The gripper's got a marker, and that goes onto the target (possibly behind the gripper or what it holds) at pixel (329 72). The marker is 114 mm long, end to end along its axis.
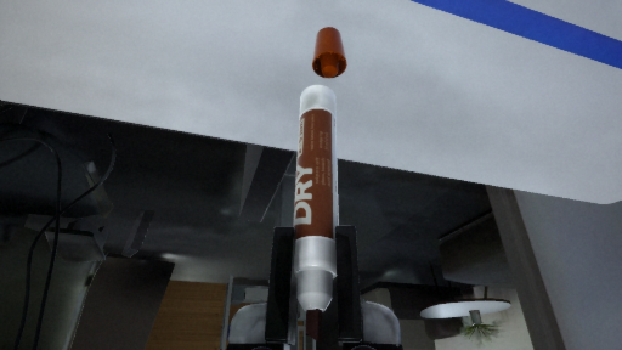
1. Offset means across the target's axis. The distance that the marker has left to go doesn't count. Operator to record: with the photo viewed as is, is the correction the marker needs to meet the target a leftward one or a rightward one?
Rightward
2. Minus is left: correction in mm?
7 mm
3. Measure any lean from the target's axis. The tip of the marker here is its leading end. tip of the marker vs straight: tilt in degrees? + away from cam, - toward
+6°
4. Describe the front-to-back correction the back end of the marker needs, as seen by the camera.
Leaning away from the camera
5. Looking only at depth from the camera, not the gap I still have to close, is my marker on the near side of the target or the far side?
It's on the near side.
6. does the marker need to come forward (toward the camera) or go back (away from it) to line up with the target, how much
back, 3 mm
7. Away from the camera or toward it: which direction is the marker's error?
Toward the camera.
